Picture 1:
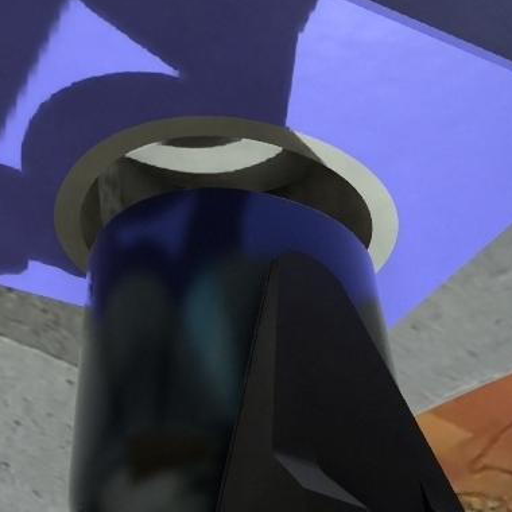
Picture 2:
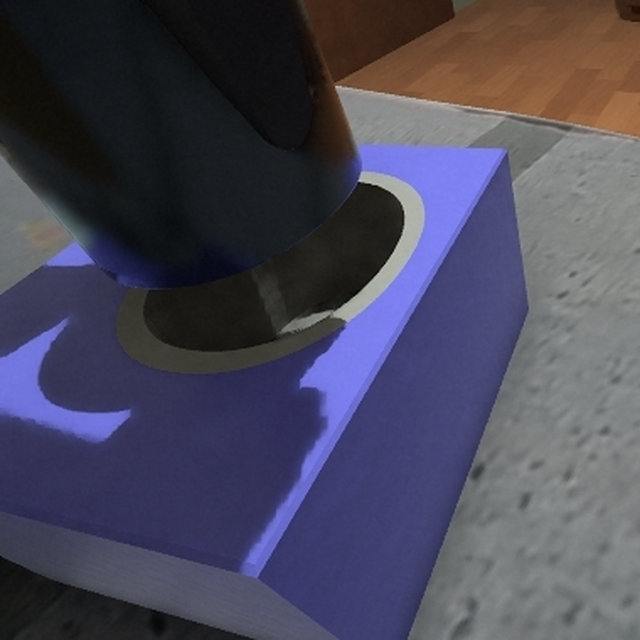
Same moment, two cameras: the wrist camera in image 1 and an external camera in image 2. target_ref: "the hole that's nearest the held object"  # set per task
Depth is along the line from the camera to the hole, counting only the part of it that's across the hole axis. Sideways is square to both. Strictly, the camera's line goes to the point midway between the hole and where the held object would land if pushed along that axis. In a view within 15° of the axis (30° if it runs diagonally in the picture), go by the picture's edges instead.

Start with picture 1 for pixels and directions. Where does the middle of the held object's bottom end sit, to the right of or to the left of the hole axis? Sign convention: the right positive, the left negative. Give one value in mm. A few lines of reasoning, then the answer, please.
Leading end at (231, 276), hole at (226, 233)
Gap along the axis ≈ 8.8 mm
Pushed straight in, it lands at (228, 225)
Its miss has a component of 2.4 px to the right
Scale that way ≈ 7.29 px/mm
Offset = 2.4 / 7.29 = 0.3 mm
=> +0.3
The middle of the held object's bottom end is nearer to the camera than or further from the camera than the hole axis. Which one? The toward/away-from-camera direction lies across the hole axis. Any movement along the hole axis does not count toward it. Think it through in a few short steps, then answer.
Picture 1: leading end at (231, 276), hole at (226, 233)
Picture 2: leading end at (242, 200), hole at (283, 250)
Let g be the gap along the axis, d the offset away from picture 1's camera, and s the offset to the right in picture 1
s ≈ 0.3 mm
In picture 1 it looks 5.5 mm out along the axis: 0.76 g + 0.65 d = 5.5
In picture 2 it looks -1.6 mm across the axis (right is positive): 0.95 d + 0.31 s = -1.6
Solving: g = 8.8 mm, d = -1.8 mm
=> nearer
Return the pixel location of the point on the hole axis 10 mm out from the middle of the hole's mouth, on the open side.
(229, 292)
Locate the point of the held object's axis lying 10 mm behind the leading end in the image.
(235, 342)
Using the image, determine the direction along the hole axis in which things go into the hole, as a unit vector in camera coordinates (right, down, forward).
[0.01, -0.72, 0.70]
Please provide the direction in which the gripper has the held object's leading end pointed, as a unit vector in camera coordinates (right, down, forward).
[0.01, -0.71, 0.71]
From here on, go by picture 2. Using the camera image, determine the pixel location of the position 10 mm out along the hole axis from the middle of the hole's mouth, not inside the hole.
(251, 191)
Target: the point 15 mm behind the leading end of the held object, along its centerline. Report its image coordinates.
(176, 87)
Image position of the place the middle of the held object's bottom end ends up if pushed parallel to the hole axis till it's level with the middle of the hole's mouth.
(271, 252)
